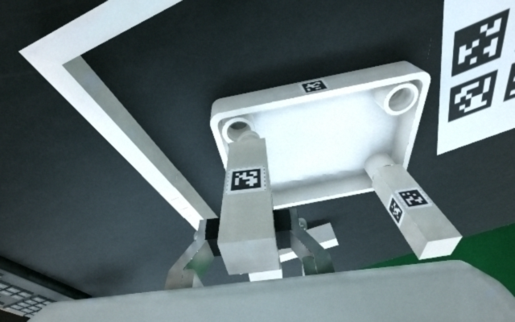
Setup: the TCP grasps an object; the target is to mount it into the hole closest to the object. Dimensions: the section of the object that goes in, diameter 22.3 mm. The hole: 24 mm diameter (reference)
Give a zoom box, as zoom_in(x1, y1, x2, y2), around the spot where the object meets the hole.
zoom_in(190, 100, 290, 200)
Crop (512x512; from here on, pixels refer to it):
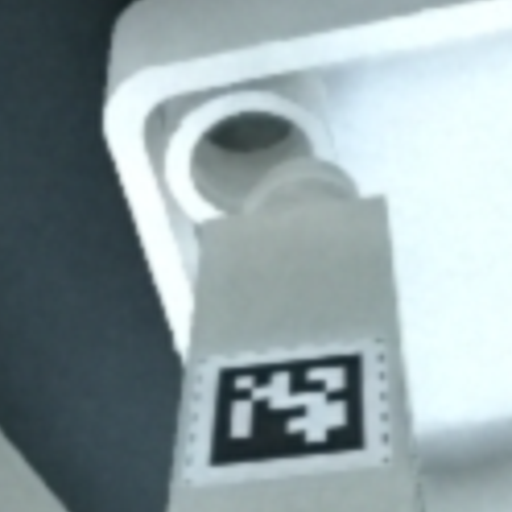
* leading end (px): (307, 202)
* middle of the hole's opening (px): (253, 167)
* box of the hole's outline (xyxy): [190, 112, 316, 220]
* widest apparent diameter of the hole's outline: 127 px
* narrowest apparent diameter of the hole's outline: 107 px
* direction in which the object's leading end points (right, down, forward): [-0.03, -0.58, 0.81]
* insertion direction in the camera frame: [-0.09, -0.62, 0.78]
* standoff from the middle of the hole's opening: 12.6 mm
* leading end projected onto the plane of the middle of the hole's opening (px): (302, 166)
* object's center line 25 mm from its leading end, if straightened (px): (317, 284)
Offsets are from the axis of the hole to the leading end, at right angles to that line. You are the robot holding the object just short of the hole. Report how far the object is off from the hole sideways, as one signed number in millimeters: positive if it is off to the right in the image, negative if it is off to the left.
+9.4 mm
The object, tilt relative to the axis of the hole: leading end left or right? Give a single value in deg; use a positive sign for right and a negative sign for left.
4
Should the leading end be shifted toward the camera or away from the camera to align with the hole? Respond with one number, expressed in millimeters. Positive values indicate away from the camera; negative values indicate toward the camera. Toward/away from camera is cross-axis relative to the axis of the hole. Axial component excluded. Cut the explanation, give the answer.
-0.8
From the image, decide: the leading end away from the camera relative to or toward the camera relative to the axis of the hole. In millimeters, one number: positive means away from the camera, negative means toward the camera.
0.8
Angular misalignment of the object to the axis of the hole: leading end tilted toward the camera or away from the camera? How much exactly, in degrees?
away, 3 degrees
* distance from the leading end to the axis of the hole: 9.4 mm
